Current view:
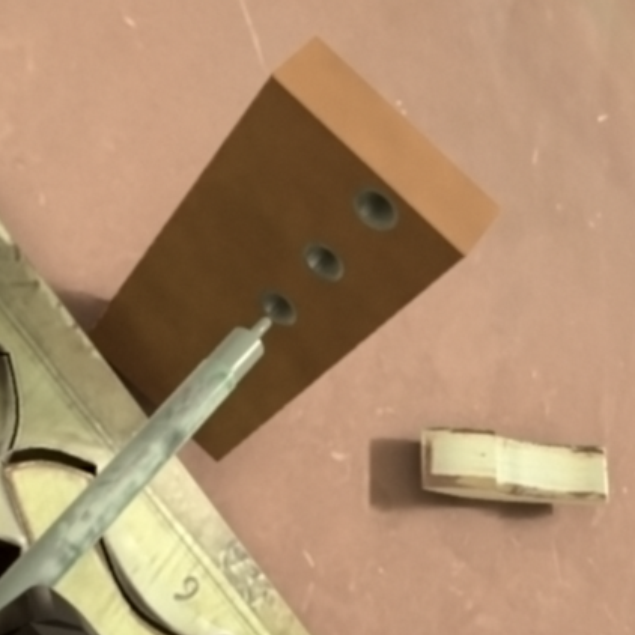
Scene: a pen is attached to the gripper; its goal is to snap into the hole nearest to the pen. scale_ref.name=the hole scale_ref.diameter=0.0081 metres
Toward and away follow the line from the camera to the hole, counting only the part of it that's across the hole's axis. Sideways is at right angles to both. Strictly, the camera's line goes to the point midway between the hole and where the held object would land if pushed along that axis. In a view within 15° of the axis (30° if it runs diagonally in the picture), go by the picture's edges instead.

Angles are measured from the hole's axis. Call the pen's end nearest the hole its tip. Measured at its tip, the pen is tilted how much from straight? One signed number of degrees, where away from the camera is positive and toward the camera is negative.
-1.9°
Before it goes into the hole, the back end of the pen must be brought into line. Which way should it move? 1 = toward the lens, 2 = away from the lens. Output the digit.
1
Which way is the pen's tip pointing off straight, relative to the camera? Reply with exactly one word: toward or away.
toward
